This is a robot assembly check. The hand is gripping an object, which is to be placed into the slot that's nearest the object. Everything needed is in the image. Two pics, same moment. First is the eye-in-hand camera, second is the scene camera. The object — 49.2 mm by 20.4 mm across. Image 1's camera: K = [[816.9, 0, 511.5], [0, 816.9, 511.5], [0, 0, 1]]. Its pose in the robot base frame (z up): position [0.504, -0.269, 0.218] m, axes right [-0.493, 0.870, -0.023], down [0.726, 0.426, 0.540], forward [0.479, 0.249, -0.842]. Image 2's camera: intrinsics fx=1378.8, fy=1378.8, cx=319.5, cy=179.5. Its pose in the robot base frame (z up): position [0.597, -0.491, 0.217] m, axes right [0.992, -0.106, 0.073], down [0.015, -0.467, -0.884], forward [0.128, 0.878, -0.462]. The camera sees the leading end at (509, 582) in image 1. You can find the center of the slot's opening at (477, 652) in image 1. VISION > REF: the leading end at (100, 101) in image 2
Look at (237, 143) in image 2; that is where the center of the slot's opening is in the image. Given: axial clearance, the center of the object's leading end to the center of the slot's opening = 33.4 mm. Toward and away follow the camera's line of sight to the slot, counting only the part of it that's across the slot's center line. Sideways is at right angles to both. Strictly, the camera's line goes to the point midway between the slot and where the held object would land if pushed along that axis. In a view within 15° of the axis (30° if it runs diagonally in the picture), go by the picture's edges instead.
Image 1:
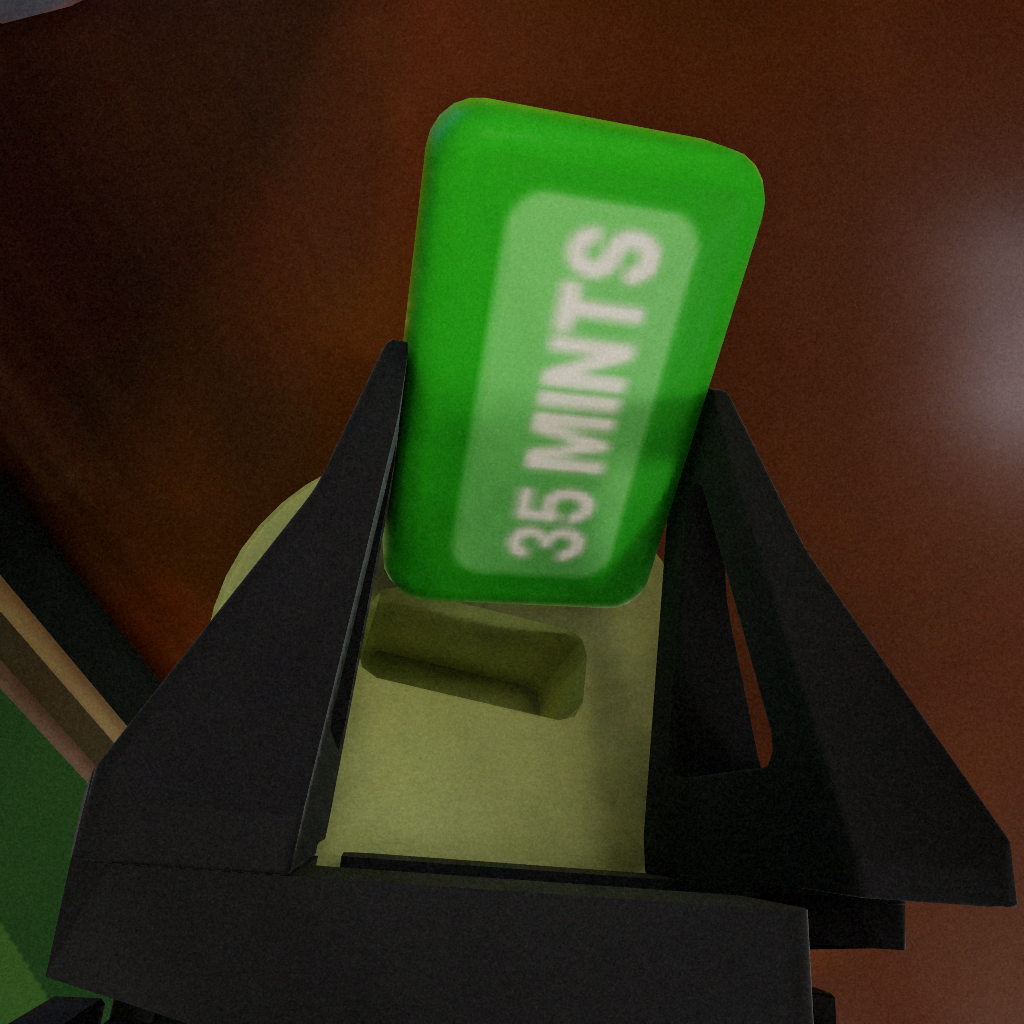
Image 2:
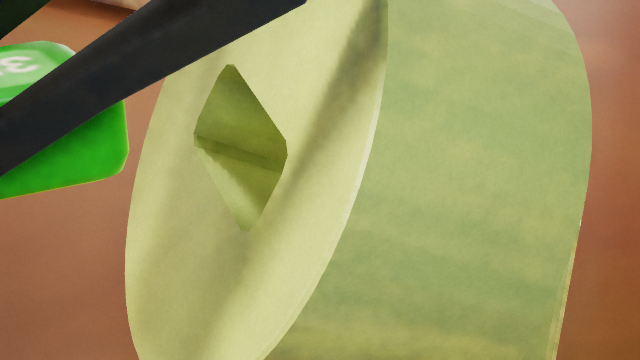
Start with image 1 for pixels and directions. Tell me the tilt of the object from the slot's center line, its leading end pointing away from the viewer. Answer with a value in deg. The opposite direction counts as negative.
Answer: -23
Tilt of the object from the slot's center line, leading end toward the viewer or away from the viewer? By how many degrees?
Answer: 23 degrees toward
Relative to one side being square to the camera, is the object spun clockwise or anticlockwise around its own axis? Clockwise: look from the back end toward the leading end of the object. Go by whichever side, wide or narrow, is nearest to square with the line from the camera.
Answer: anticlockwise
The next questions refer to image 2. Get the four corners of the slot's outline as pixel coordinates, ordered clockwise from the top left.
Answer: (227, 55), (293, 151), (247, 242), (189, 136)
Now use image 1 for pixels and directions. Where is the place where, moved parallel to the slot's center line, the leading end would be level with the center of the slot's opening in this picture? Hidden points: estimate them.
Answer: (470, 650)
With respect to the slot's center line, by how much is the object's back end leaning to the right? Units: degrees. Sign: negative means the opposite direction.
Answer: -15
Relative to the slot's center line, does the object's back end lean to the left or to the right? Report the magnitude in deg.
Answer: 15 degrees left
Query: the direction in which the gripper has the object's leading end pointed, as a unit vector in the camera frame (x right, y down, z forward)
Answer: [-0.18, 0.86, 0.49]
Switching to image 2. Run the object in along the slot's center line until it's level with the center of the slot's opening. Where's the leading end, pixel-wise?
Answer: (238, 146)
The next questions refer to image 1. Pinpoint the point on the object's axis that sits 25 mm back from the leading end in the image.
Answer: (534, 466)
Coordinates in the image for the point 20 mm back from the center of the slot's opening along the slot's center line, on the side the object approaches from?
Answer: (499, 614)
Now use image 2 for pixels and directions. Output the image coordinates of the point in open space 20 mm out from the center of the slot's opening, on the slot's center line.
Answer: (156, 117)
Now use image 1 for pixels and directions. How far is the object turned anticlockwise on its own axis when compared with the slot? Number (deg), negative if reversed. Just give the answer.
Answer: 11
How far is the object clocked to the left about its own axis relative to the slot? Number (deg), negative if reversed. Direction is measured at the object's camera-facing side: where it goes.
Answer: -11
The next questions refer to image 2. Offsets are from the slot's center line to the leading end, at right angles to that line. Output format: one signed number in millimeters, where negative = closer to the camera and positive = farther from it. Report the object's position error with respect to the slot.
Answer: -1.5
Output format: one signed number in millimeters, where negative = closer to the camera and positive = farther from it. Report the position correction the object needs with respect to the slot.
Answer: 1.5
